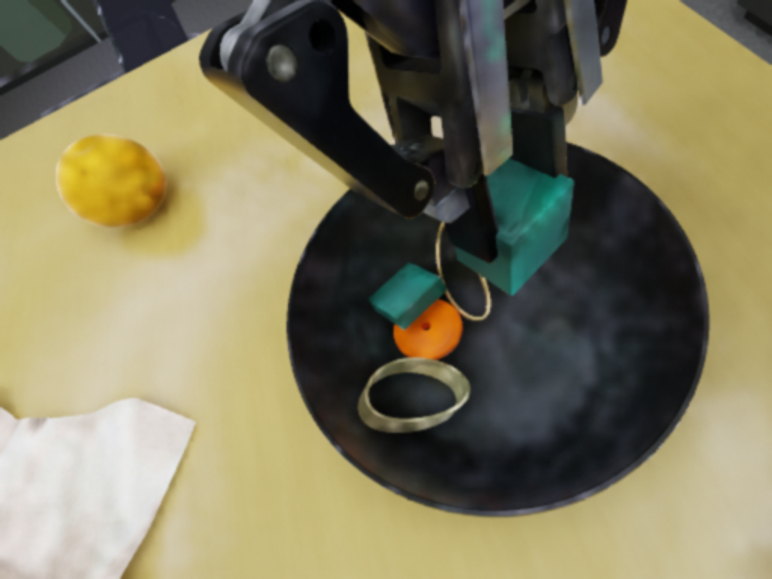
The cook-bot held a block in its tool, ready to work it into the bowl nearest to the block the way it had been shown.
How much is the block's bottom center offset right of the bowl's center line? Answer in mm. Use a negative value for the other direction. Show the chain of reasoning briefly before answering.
Bottom at [510, 249], bowl at [471, 289]
Gap along the axis ≈ 4.2 mm
Pushed straight in, it lands at [510, 254]
Its miss has a component of 41.5 px right
Scale that way ≈ 2.42 px/mm
Offset = 41.5 / 2.42 = 17.1 mm
Answer: 17.1

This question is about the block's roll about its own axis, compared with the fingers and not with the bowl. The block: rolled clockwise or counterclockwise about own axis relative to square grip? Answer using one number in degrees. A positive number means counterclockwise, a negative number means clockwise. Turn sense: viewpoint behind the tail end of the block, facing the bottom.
1

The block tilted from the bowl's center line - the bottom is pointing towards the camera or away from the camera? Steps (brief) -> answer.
Bottom at [510, 249]
20 mm back along its center line: [509, 217]
If it were straight, that would be at [511, 223]
The difference has a component of 6.1 px away from the camera
At about 2.23 px/mm, that's 6.1 / 2.23 = 2.7 mm
Its tail end leans asin(2.7 / 20) = 8° that way, so its bottom points towards the camera
Answer: Towards

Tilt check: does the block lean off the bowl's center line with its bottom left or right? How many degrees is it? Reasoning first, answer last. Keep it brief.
Bottom at [510, 249]
20 mm back along its center line: [509, 217]
If it were straight, that would be at [511, 223]
The difference has a component of 1.8 px left
At about 2.75 px/mm, that's 1.8 / 2.75 = 0.7 mm
Its tail end leans asin(0.7 / 20) = 2° that way, so its bottom points right
Answer: 2° right

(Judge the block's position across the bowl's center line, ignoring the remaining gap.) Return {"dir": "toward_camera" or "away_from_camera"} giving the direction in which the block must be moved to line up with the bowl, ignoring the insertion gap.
{"dir": "toward_camera"}

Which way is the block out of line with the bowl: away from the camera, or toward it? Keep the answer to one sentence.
It is out of line away from the camera.
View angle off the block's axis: 37°
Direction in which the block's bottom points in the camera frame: [0.27, 0.53, 0.81]
